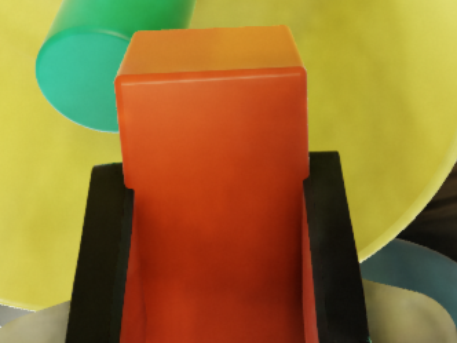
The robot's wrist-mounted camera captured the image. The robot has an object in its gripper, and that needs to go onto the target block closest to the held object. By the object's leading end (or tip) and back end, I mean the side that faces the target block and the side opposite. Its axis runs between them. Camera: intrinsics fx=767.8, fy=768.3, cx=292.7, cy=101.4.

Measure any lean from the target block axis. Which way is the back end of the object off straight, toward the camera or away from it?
Toward the camera, by 24.5°.
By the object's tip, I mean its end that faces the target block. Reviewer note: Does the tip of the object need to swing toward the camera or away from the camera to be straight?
The tip needs to swing 24.5° toward the camera.
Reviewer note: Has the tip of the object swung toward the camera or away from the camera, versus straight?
The tip has swung 24.5° away from the camera.
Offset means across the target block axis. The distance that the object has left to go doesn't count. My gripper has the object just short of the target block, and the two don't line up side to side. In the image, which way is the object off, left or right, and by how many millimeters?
Right, 27 mm
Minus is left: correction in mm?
-27 mm
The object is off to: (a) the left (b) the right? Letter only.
b
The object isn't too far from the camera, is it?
Yes, it is.
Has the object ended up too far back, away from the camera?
Yes
